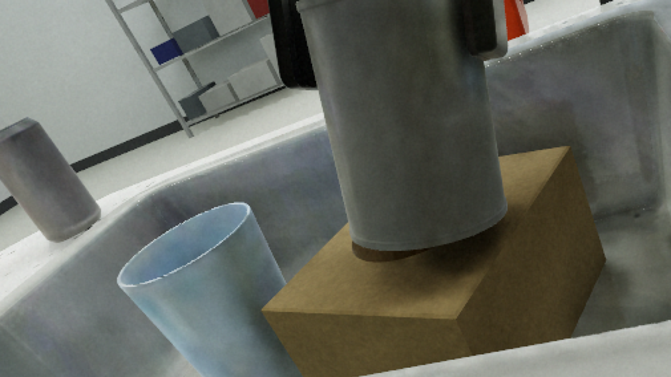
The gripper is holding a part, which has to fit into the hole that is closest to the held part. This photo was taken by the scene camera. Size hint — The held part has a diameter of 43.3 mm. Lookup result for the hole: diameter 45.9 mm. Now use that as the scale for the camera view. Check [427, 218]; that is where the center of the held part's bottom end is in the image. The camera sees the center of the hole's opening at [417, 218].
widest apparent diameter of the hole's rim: 146 px
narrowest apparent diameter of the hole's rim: 59 px
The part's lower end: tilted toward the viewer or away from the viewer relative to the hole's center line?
toward
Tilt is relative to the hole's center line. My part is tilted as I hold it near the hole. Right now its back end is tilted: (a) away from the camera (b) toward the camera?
a
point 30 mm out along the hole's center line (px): [378, 134]
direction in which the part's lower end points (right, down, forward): [0.20, 0.92, 0.34]
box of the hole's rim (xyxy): [351, 180, 486, 262]
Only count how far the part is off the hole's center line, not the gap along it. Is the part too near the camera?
Yes
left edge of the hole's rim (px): [351, 248]
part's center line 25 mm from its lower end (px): [410, 129]
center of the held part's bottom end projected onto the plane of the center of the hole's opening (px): [439, 245]
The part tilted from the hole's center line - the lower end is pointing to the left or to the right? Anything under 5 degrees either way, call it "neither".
left
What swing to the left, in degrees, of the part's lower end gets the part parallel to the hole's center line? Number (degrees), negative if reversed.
-12.8
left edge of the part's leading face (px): [350, 236]
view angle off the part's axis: 71.4 degrees
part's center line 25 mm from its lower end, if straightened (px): [391, 137]
